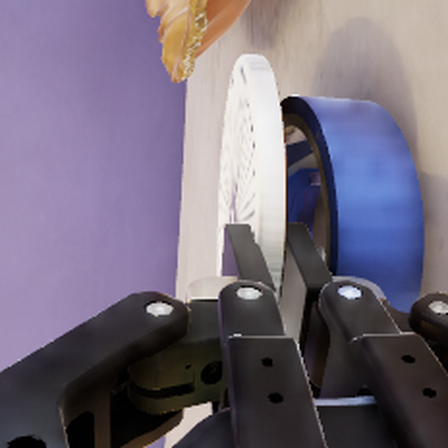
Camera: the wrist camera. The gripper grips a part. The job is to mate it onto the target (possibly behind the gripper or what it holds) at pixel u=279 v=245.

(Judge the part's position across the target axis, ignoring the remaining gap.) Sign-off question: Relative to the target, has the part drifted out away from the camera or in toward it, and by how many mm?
Out away from the camera, 3.9 mm
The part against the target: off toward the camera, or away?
away
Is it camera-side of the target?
No.
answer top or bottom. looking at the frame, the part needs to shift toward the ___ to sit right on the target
bottom
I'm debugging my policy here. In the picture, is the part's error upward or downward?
Upward
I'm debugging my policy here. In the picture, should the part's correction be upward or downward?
Downward
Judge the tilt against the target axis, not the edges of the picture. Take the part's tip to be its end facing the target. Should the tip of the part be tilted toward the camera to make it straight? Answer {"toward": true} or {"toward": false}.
{"toward": false}
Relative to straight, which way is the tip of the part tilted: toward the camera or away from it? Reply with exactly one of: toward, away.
toward
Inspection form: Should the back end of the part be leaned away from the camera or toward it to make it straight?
The back end should be leaned 7° toward the camera.
